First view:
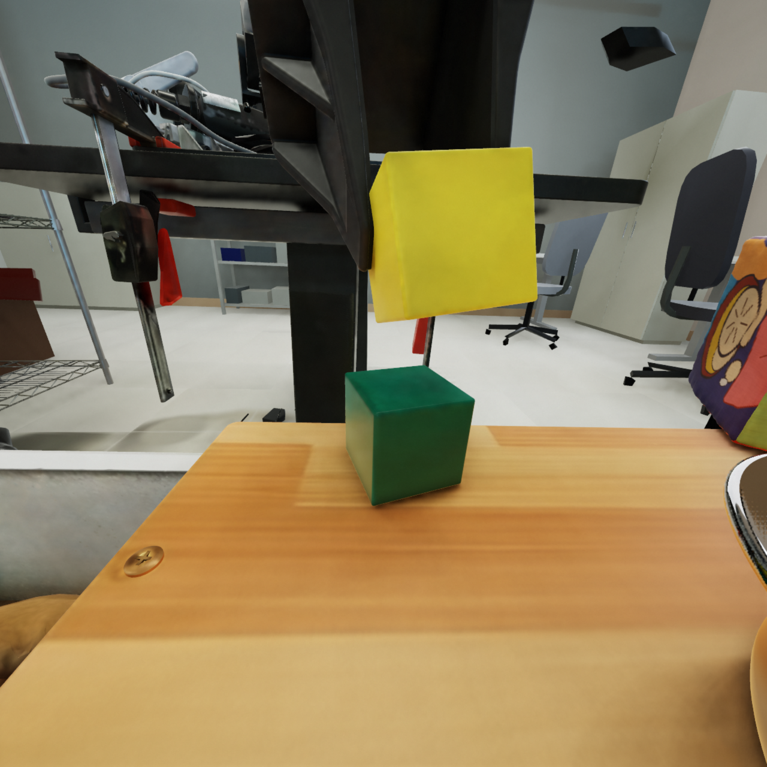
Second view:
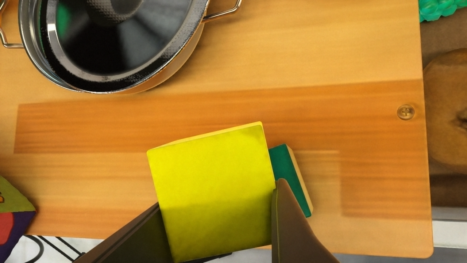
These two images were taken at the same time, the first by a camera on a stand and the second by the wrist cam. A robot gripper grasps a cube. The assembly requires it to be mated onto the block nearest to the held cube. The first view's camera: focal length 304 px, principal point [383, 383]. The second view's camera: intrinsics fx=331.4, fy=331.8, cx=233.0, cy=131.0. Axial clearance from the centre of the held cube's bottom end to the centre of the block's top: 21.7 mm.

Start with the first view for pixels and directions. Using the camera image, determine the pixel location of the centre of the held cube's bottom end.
[445, 313]
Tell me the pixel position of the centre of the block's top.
[405, 384]
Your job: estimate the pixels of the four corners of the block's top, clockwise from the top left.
[344, 371], [426, 364], [477, 399], [373, 413]
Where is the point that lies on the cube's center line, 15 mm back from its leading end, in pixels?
[438, 249]
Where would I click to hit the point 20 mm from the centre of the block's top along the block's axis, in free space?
[410, 315]
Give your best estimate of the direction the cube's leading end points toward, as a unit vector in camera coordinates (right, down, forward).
[0.14, 0.97, 0.20]
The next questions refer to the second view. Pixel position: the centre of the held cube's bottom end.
[227, 173]
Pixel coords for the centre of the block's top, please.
[262, 190]
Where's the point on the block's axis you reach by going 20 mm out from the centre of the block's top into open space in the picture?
[251, 193]
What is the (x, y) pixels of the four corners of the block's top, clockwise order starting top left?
[217, 166], [286, 142], [312, 217], [239, 238]
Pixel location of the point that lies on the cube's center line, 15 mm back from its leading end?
[222, 183]
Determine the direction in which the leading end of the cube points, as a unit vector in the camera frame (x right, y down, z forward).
[0.08, -0.06, 0.99]
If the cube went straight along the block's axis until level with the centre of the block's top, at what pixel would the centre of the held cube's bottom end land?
[243, 174]
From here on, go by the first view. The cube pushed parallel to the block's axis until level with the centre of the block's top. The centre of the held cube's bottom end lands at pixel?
[435, 393]
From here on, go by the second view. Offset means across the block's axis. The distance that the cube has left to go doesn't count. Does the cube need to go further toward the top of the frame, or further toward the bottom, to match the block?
Further toward the bottom
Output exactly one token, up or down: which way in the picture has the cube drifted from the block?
up
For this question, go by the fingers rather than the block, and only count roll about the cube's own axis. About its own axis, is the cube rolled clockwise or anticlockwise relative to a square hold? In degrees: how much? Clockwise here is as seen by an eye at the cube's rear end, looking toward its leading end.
anticlockwise, 1°
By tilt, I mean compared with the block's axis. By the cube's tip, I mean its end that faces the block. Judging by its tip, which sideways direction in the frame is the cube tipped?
Left
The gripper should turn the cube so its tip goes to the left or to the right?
So the tip goes to the right.
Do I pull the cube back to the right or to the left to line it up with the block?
right
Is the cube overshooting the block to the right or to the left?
left
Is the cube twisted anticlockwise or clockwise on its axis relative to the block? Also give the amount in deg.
clockwise, 7°
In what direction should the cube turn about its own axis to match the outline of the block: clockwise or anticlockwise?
anticlockwise
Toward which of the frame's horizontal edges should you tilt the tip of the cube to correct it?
Toward the bottom edge
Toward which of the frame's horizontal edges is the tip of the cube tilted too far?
Toward the top edge
